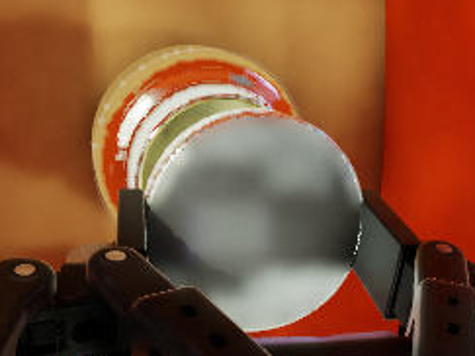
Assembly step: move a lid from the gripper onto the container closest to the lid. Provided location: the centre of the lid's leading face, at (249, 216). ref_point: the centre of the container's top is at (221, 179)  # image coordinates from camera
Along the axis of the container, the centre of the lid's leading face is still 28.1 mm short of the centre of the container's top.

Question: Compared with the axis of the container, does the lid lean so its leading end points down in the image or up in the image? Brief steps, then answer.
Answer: Leading end at (249, 216)
10 mm back along its center line: (256, 224)
If it were straight, that would be at (260, 228)
The difference has a component of 4.7 px up in the image
At about 3.33 px/mm, that's 4.7 / 3.33 = 1.4 mm
Its rear end leans asin(1.4 / 10) = 8° that way, so its leading end points down in the image
Answer: Down

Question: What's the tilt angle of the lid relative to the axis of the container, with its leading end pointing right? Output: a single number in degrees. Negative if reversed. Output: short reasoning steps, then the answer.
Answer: Leading end at (249, 216)
10 mm back along its center line: (256, 224)
If it were straight, that would be at (260, 228)
The difference has a component of 4.4 px left
At about 3.37 px/mm, that's 4.4 / 3.37 = 1.3 mm
Its rear end leans asin(1.3 / 10) = 7° that way, so its leading end points right
Answer: +7
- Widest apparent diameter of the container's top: 172 px
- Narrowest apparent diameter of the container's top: 157 px
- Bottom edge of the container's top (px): (217, 259)
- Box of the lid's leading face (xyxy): [142, 108, 350, 315]
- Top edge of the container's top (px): (225, 92)
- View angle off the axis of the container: 23°
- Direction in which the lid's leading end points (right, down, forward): [0.00, -0.19, 0.98]
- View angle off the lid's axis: 17°
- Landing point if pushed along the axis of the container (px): (224, 186)
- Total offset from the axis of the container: 2.8 mm
